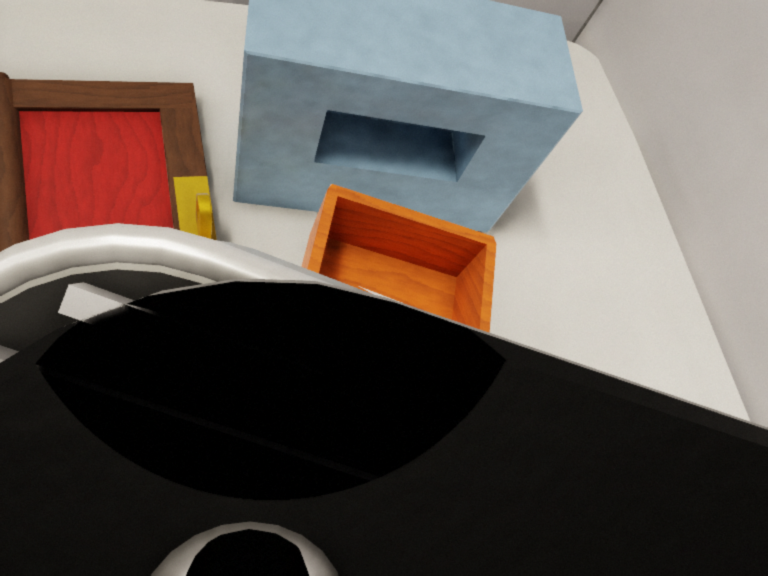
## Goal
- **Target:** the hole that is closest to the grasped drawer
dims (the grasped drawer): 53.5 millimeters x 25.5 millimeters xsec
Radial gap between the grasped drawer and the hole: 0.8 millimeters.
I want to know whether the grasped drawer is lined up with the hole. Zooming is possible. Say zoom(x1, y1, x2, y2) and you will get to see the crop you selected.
zoom(230, 40, 560, 370)
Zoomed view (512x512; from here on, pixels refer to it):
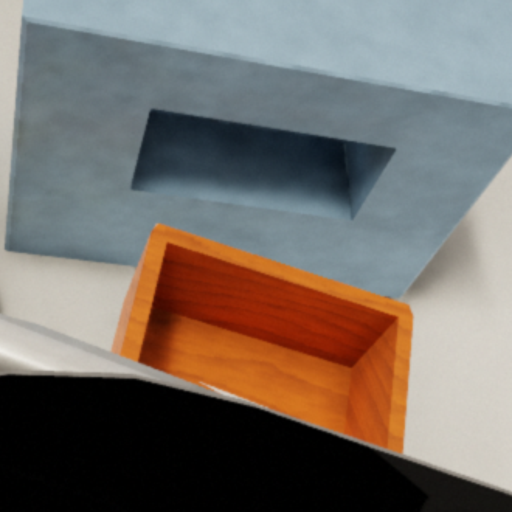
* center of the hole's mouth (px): (260, 169)
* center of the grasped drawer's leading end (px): (266, 295)
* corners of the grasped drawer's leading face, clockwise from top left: (156, 219), (412, 303), (360, 359), (129, 288)
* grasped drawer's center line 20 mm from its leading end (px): (252, 380)
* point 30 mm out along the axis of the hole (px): (266, 281)
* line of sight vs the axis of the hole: 51 degrees
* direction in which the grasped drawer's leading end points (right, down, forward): [0.15, -0.86, 0.48]
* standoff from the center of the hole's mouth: 37.3 mm
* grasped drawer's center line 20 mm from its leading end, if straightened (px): (271, 383)
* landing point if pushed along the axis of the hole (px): (259, 151)

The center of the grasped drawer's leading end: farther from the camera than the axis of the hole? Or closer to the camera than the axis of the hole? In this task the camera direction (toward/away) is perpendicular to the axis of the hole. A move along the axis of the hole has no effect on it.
closer

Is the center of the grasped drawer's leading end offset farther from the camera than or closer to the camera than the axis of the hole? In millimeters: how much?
closer, 6.1 mm

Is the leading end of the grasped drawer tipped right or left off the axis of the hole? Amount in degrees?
right, 10 degrees

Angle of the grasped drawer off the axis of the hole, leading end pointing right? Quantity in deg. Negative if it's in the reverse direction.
10

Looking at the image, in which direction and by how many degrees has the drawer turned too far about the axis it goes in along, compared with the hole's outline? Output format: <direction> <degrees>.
clockwise 3

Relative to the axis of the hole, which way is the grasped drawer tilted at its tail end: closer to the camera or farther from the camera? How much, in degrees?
closer, 3 degrees
